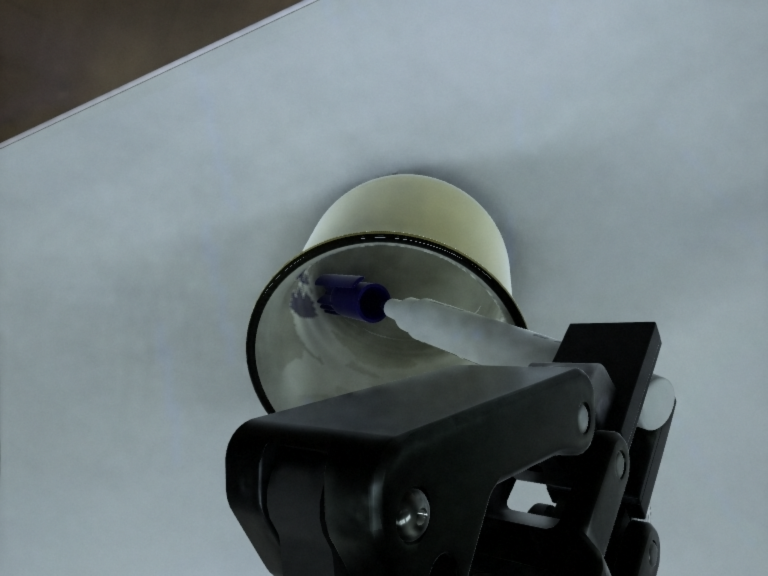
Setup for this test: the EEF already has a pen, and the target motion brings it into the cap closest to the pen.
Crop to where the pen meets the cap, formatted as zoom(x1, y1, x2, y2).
zoom(330, 250, 430, 350)
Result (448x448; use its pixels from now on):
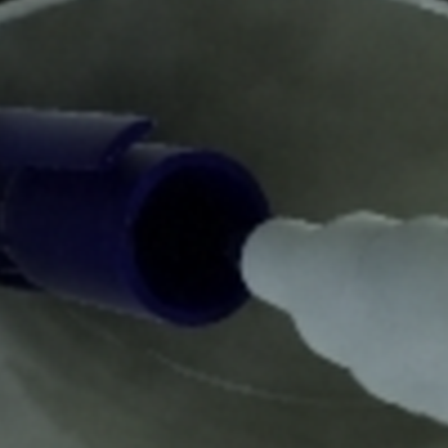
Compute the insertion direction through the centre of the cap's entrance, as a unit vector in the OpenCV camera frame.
[-0.51, -0.06, 0.86]
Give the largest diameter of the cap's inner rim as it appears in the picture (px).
149
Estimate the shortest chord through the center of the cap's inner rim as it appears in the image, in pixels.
128
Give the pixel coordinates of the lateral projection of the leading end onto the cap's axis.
[229, 243]
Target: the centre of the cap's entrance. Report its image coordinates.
[198, 238]
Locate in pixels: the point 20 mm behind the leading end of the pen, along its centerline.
[359, 289]
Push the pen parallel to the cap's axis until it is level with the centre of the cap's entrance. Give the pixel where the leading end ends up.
[200, 237]
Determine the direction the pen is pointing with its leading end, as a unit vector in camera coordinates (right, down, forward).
[-0.52, -0.17, 0.84]
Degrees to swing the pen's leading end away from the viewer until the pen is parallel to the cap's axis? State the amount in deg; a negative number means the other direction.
1.9
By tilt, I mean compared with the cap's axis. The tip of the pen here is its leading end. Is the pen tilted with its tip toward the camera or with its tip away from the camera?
It's tilted 1.9° with its tip toward the camera.
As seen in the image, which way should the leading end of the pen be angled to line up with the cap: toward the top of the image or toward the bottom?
bottom
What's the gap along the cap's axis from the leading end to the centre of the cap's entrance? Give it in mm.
5.4 mm
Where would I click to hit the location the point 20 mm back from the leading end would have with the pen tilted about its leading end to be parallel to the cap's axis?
[357, 263]
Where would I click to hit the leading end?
[231, 242]
